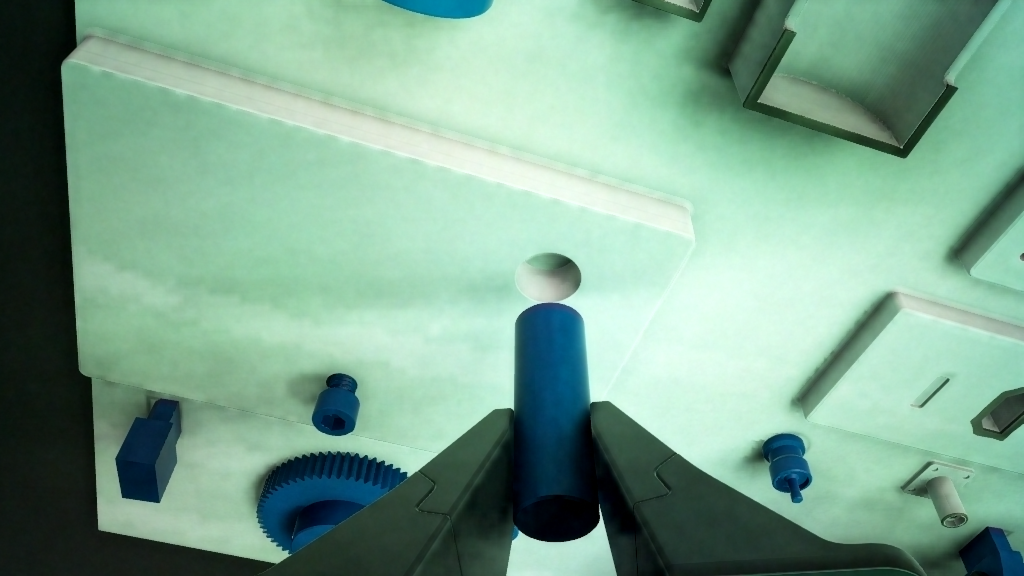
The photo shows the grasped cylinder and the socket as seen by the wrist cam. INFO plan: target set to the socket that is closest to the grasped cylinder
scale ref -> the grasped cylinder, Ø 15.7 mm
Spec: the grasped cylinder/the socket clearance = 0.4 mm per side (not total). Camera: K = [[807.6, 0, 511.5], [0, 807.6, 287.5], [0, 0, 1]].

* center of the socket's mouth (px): [548, 278]
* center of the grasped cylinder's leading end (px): [549, 326]
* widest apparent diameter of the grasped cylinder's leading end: 70 px
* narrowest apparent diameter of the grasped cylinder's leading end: 49 px
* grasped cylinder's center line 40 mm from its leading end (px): [554, 478]
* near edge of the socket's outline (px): [548, 253]
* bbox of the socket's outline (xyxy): [515, 253, 580, 303]
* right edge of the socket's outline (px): [581, 278]
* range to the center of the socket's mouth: 20.8 cm
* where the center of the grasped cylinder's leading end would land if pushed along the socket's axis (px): [549, 250]
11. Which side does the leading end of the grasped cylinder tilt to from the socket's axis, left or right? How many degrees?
left, 1°
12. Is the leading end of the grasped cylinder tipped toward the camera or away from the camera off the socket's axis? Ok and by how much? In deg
toward, 2°
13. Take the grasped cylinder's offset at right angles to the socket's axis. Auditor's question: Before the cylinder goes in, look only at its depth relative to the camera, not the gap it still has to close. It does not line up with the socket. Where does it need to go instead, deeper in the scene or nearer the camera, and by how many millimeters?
Deeper in the scene, 9.4 mm
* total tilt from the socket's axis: 2°
